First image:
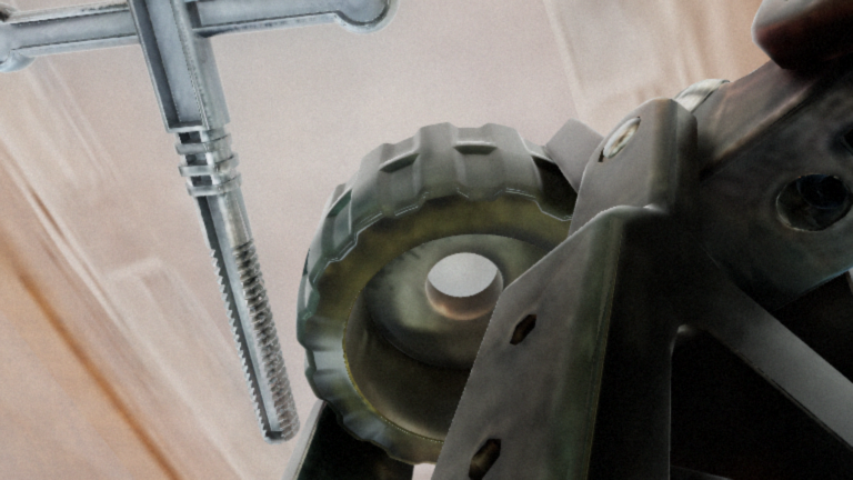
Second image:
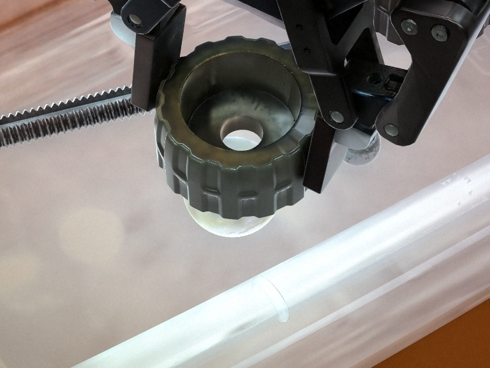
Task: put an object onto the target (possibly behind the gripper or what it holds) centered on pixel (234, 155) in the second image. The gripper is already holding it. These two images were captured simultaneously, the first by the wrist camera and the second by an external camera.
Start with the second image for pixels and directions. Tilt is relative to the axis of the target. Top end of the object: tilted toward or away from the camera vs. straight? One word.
toward

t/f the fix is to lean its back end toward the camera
false

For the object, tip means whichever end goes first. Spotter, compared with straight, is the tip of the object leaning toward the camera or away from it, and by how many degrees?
Away from the camera, 6°

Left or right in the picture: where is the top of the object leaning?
Left

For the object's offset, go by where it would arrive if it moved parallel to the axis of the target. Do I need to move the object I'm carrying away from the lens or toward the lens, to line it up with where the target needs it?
I need to move it toward the lens.

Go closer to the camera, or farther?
Closer.

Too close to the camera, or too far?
Too far.

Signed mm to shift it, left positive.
2.7 mm
